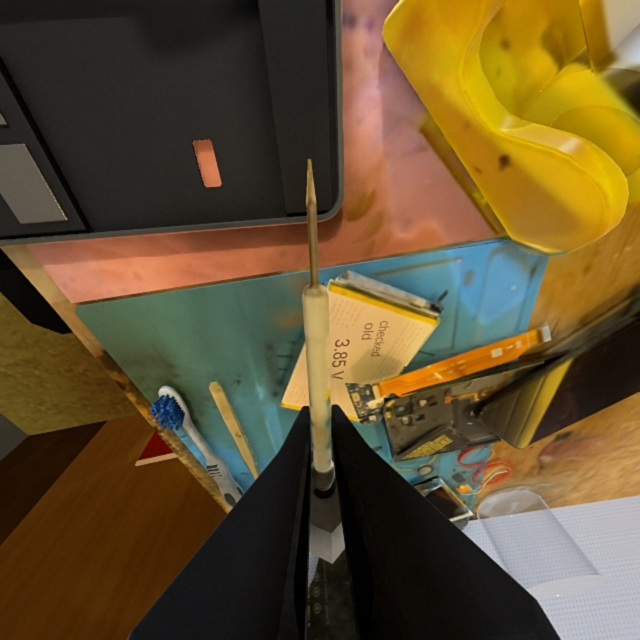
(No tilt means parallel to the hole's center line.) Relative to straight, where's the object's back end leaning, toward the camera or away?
It's leaning away from the camera.
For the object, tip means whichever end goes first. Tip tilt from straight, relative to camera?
4° toward the camera.
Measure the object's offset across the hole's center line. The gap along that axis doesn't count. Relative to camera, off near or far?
Near
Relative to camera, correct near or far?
Far
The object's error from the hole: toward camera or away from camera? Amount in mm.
Toward camera, 10.5 mm.
